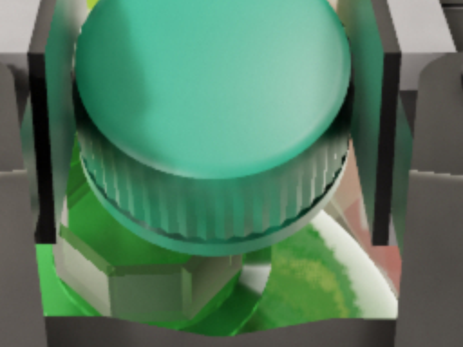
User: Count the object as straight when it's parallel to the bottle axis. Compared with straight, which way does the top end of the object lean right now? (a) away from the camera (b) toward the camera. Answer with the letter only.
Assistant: b

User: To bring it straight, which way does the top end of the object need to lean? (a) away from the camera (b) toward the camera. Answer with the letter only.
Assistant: a

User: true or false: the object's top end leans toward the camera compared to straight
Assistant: true

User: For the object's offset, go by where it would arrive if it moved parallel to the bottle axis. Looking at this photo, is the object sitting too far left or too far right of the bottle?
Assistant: It's sitting too far right.

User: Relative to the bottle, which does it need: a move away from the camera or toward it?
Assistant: away

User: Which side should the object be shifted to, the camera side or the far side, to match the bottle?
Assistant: The far side, 2.0 mm.
